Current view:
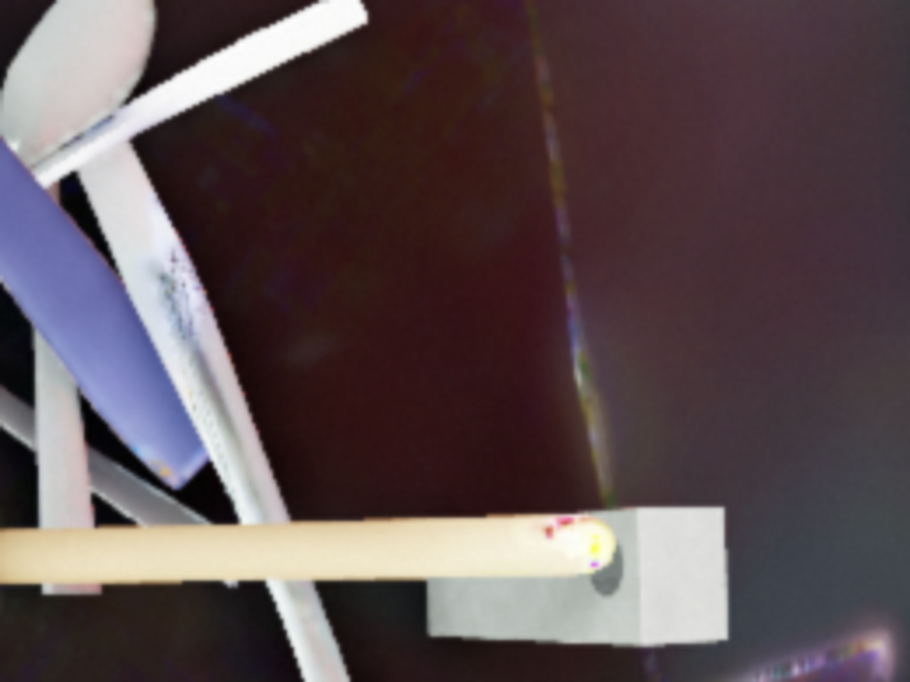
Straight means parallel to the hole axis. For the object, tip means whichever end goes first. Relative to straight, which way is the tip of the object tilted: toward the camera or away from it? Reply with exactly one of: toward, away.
toward
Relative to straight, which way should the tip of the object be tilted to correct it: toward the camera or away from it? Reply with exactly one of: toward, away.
away
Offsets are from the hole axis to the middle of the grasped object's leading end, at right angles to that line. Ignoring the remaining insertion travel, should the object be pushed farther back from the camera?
Yes.
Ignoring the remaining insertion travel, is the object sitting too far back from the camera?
No.
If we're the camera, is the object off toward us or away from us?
toward us
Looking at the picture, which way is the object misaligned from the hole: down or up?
Up
